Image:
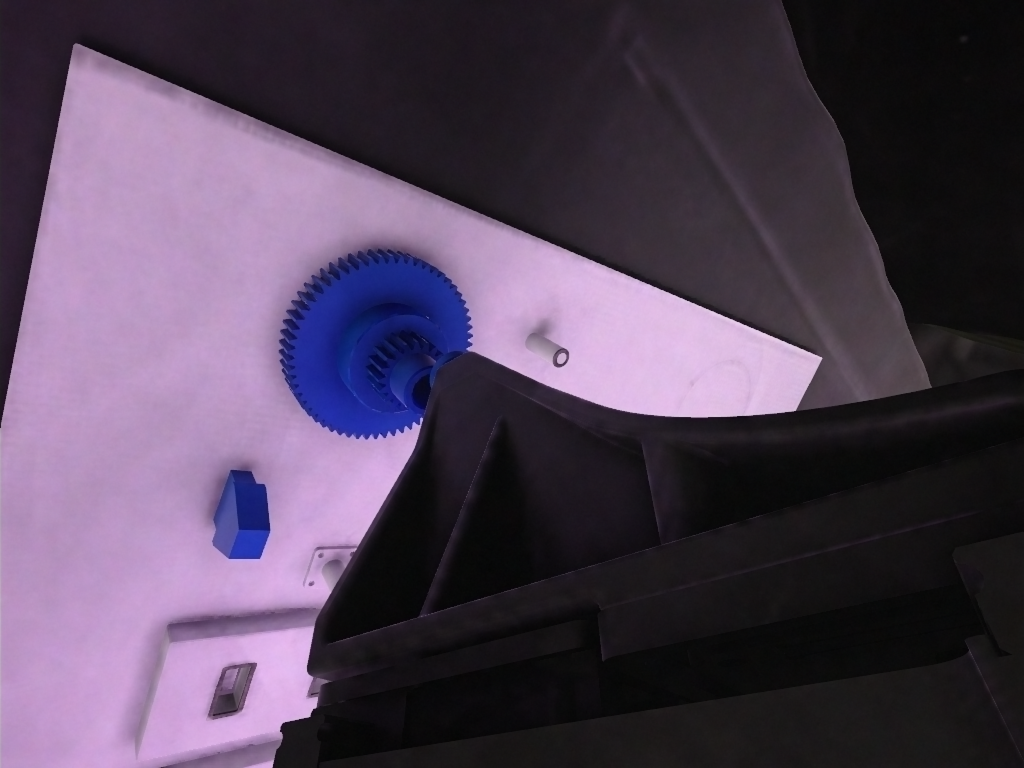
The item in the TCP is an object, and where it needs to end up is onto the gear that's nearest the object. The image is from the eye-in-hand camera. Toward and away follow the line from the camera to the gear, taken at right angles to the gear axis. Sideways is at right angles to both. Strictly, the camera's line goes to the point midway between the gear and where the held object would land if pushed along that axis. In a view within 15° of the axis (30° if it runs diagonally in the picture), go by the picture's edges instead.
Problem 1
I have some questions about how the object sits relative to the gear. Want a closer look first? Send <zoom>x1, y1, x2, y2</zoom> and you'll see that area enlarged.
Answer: <zoom>360, 290, 540, 470</zoom>
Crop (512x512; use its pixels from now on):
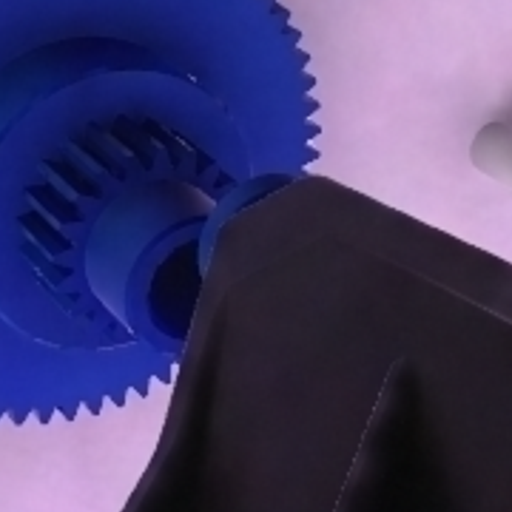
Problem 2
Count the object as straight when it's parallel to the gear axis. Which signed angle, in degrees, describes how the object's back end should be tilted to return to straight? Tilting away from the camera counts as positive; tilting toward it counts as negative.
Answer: +4°
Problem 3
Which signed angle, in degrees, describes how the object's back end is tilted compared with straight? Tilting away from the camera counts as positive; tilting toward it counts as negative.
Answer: -4°
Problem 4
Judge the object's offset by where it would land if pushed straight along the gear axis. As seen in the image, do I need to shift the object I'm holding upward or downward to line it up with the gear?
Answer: downward
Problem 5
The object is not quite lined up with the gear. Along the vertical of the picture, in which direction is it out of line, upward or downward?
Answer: Upward
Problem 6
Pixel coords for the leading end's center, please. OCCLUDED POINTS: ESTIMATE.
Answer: (265, 242)
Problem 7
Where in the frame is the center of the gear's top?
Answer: (198, 288)
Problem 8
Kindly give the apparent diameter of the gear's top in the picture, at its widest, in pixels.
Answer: 157
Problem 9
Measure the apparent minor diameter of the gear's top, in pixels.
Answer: 125
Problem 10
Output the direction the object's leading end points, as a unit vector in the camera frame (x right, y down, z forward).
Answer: [-0.51, -0.35, 0.78]
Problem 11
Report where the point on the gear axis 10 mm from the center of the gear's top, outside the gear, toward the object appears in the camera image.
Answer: (245, 331)
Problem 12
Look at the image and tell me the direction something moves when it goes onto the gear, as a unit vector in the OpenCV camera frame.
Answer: [-0.54, -0.39, 0.74]
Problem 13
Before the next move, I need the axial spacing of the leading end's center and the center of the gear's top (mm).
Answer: 2.5
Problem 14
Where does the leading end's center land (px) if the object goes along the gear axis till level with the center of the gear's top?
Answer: (253, 232)
